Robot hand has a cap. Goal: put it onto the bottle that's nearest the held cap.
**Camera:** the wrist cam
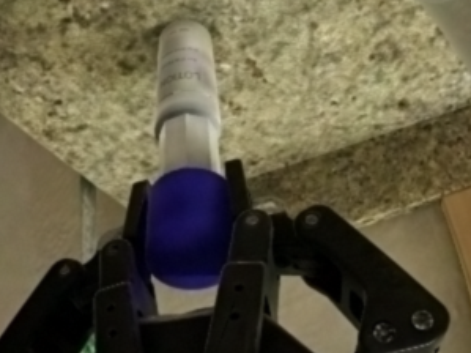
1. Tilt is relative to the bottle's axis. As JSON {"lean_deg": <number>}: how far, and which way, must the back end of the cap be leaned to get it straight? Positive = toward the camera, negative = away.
{"lean_deg": -13}

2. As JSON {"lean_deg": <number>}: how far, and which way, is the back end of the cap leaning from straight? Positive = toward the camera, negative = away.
{"lean_deg": 13}

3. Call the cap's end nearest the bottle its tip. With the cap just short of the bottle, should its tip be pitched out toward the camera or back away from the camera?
Out toward the camera

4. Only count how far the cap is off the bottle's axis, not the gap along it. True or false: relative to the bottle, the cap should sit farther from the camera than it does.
True
